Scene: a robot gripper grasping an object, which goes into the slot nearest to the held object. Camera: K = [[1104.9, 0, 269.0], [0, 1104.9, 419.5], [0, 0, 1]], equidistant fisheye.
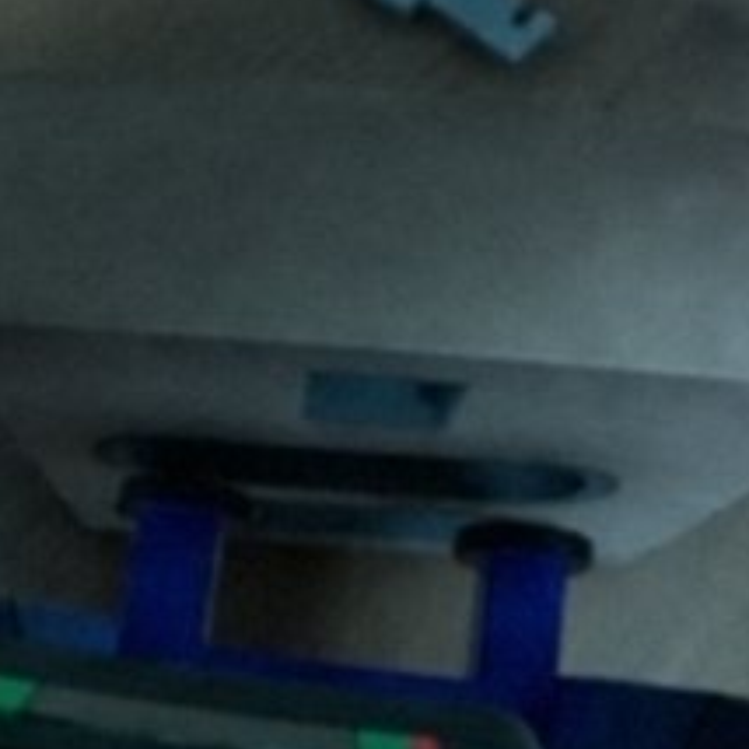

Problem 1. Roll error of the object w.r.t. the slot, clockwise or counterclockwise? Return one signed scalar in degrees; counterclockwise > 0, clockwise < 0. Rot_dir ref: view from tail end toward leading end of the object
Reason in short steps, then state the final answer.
Across its leading end, its midline runs from x=117, y=484 to x=591, y=547
Matched to the slot, that would run from x=117, y=484 to x=591, y=547
So it's rolled about 0°
Answer: 0
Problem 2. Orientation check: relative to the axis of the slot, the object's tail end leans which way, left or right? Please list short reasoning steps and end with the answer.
Leading end at x=356, y=517
20 mm back along its center line: x=340, y=647
If it were straight, that would be at x=348, y=648
The difference has a component of 8.4 px left
At about 6.75 px/mm, that's 8.4 / 6.75 = 1.2 mm
Its tail end leans asin(1.2 / 20) = 3° that way, so its leading end points right
Answer: left
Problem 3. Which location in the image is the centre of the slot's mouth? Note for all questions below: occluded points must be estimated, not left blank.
x=358, y=473
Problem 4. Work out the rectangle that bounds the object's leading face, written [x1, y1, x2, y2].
[117, 473, 592, 553]
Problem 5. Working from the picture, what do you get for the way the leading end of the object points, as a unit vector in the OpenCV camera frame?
[0.14, -0.95, 0.29]
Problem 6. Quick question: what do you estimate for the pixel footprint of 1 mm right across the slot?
6.1
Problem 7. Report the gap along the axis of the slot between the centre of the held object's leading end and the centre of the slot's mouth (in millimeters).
10.1
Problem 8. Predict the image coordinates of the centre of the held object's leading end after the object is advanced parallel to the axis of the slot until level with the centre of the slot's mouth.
x=360, y=453
